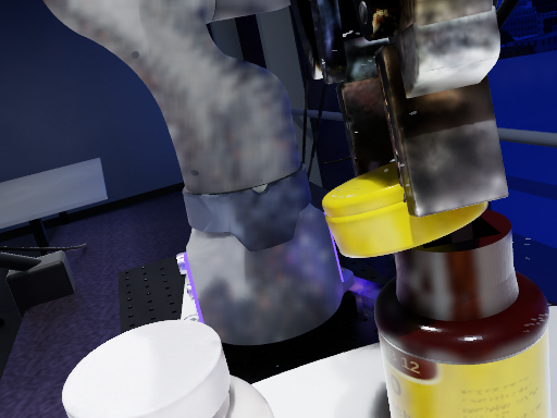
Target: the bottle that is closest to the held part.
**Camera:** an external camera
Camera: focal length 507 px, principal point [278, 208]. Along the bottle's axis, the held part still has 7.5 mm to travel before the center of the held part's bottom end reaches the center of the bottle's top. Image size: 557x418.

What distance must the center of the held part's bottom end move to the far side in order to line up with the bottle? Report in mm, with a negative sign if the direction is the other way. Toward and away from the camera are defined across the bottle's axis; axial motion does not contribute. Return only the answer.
14

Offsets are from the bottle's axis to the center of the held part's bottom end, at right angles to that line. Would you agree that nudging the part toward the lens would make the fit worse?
Yes

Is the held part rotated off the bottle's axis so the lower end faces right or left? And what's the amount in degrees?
right, 13°

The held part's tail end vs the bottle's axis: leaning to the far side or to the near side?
far side
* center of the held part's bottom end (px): [410, 225]
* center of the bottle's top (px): [449, 227]
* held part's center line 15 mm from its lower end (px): [391, 172]
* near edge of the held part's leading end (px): [407, 249]
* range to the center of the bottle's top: 15.5 cm
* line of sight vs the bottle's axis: 67°
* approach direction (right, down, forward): [0.19, 0.93, 0.32]
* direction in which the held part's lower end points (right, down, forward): [0.37, 0.92, 0.13]
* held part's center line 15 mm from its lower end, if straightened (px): [404, 171]
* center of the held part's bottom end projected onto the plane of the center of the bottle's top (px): [413, 250]
